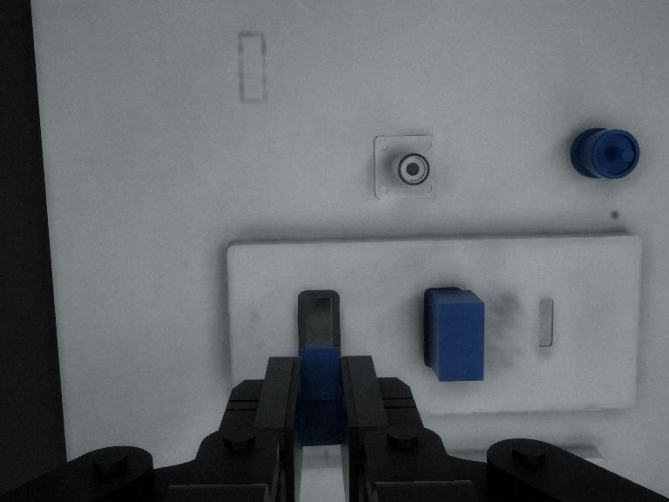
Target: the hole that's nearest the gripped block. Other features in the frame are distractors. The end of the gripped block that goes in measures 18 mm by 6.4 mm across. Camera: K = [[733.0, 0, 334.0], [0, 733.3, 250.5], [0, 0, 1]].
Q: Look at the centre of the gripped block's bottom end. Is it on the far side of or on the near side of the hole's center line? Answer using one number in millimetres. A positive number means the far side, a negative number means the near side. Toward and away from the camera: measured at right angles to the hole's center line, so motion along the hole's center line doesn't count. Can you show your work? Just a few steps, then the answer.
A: Leading end at [320, 377], hole at [319, 331]
Gap along the axis ≈ 32.8 mm
Pushed straight in, it lands at [318, 340]
Its miss has a component of 8.6 px to the far side
Scale that way ≈ 3.46 px/mm
Offset = 8.6 / 3.46 = 2.5 mm
Answer: 2.5
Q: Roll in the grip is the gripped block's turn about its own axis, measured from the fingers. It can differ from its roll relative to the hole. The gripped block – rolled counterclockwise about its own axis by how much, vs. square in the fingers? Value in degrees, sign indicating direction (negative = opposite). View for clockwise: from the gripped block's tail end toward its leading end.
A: 2
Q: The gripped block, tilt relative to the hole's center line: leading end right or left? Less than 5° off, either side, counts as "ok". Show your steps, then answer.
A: Leading end at [320, 377]
20 mm back along its center line: [321, 410]
If it were straight, that would be at [323, 408]
The difference has a component of 1.8 px left
At about 4.77 px/mm, that's 1.8 / 4.77 = 0.4 mm
Its tail end leans asin(0.4 / 20) = 1° that way, so its leading end points right
Answer: ok
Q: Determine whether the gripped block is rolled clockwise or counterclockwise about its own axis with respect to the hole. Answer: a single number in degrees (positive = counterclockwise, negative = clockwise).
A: 2
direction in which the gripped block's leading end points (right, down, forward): [-0.02, -0.17, 0.99]
